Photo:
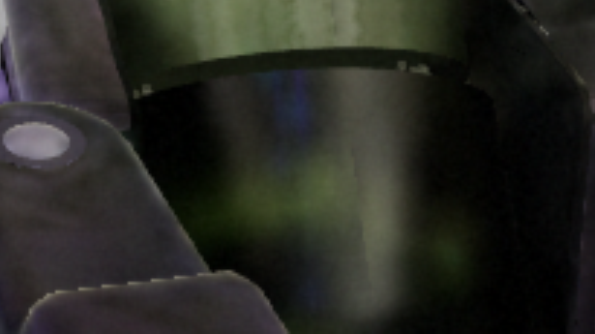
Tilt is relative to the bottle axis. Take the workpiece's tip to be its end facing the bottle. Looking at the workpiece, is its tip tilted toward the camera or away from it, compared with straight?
away

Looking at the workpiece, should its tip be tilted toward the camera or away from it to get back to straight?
toward

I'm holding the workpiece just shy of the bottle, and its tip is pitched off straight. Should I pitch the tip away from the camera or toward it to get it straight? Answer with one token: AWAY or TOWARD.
TOWARD
